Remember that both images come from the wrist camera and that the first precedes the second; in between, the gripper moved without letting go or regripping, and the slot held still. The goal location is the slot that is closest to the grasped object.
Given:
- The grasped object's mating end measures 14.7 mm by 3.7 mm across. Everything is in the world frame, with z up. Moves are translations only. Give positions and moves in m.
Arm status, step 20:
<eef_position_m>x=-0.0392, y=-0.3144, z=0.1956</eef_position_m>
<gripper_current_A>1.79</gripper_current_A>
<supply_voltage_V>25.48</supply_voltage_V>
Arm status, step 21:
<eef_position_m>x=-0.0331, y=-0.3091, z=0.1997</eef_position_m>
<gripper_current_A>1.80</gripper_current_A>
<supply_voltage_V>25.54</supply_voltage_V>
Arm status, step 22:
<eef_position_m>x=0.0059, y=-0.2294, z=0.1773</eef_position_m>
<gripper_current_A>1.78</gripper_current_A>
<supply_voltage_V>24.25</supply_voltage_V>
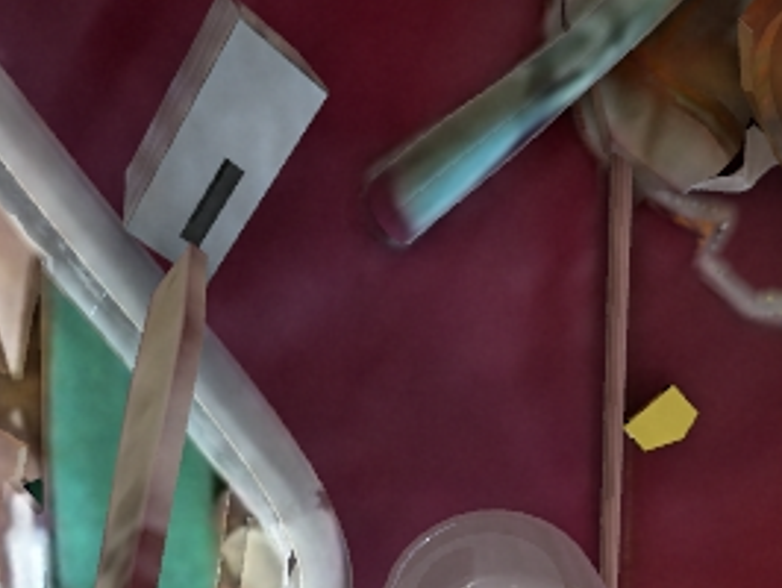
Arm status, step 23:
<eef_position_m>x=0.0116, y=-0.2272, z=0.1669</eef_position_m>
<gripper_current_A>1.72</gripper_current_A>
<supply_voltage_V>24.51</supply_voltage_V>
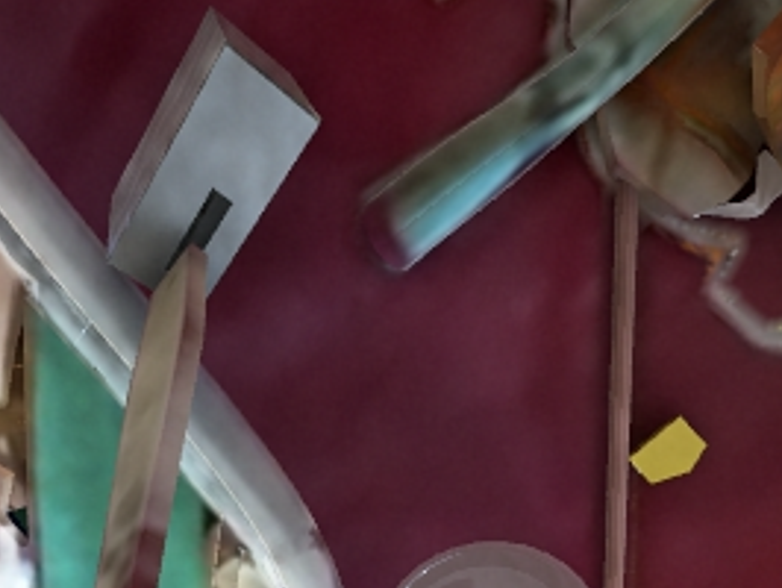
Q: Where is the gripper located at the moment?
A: x=0.0116, y=-0.2272, z=0.1669
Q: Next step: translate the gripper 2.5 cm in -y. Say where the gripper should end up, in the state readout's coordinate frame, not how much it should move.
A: x=0.0116, y=-0.2522, z=0.1669
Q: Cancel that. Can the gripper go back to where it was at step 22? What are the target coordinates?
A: x=0.0059, y=-0.2294, z=0.1773
